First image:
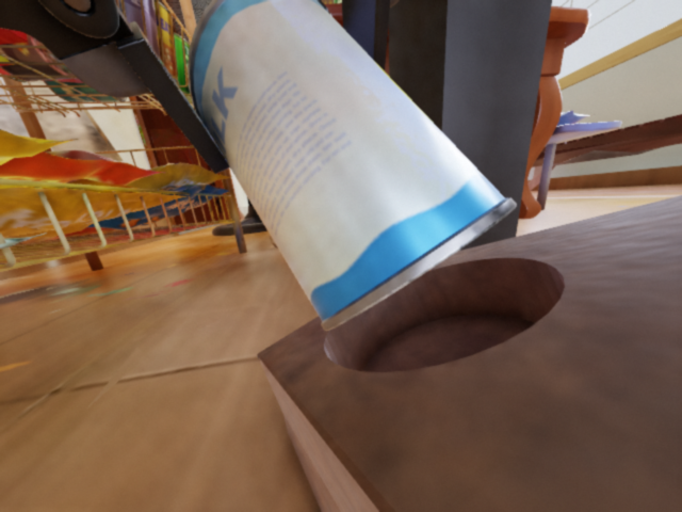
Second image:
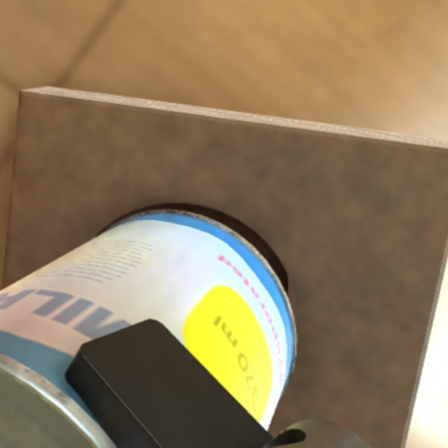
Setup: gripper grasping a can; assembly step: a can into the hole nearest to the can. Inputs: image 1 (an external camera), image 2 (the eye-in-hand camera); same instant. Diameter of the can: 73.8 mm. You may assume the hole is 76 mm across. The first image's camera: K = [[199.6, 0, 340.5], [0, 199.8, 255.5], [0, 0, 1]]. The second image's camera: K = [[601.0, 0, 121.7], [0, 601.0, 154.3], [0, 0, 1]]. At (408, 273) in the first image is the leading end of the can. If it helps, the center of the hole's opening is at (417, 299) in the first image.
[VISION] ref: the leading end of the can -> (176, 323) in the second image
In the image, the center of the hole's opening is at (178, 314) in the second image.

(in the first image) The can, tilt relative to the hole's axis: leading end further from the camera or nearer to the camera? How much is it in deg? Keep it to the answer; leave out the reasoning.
Nearer, 9°
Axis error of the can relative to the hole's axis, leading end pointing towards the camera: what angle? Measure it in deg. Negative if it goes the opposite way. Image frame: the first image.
9
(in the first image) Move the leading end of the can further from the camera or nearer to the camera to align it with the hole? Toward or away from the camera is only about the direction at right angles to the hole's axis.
Nearer
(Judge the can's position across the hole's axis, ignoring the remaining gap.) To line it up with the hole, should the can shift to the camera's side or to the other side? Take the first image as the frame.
the camera's side
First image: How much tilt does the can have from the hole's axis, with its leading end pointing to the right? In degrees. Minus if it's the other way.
12
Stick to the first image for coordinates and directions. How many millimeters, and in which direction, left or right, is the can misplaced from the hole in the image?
1 mm, right
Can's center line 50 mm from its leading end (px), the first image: (336, 176)
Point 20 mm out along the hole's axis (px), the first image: (395, 250)
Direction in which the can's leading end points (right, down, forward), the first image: [0.55, 0.81, -0.21]
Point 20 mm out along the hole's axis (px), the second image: (173, 341)
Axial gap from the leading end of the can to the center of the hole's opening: 1.0 cm
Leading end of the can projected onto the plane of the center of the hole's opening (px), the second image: (179, 310)
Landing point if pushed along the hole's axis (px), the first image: (419, 298)
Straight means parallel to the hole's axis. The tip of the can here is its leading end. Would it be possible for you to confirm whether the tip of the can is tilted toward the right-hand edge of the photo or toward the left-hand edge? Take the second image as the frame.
It is tilted toward the right-hand edge.
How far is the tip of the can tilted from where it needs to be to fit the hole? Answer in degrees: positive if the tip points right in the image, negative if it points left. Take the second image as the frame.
+15°
